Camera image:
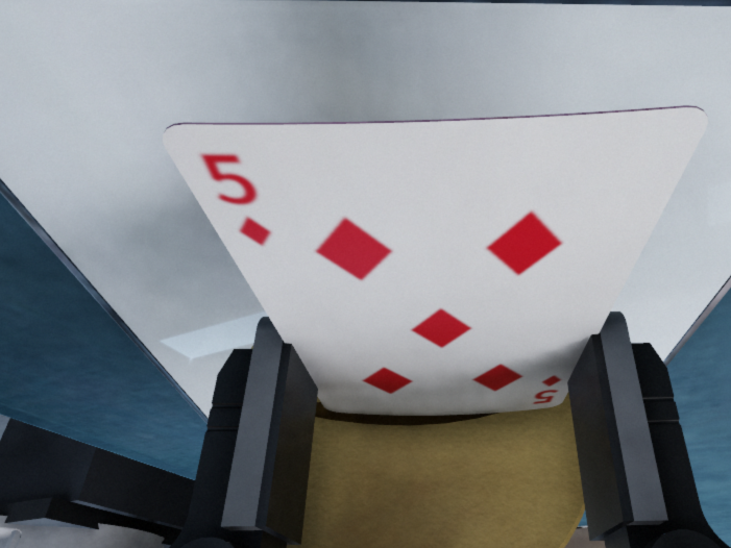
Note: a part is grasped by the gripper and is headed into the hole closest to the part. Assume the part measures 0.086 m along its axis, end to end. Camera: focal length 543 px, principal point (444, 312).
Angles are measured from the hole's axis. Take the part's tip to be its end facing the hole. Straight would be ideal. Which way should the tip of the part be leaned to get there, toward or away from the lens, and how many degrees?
Toward the lens, 3°
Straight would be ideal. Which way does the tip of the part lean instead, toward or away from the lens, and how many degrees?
Away from the lens, 3°
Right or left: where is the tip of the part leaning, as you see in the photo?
right
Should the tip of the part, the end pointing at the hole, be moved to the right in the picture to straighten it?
No
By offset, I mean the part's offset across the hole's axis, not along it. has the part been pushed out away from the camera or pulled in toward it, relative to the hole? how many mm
pulled in toward the camera, 3.0 mm
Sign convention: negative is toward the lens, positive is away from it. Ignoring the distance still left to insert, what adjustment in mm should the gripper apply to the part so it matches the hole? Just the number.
3.0
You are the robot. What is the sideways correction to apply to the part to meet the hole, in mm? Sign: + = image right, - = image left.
-8.1 mm
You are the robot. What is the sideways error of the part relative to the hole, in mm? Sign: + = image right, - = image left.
+8.1 mm
